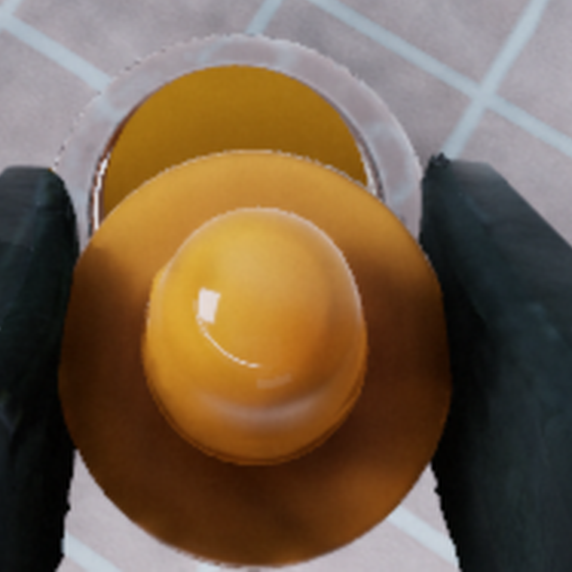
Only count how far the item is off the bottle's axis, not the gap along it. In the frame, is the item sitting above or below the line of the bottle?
Below
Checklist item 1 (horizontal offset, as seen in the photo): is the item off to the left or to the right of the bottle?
Right
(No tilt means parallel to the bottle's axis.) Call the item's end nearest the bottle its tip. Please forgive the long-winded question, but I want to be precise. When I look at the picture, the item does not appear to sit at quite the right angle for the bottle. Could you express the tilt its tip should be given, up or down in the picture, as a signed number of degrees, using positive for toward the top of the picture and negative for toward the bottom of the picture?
+8°
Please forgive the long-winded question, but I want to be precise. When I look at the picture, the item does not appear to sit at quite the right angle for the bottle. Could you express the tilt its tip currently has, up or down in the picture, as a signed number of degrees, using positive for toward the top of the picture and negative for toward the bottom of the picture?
-8°
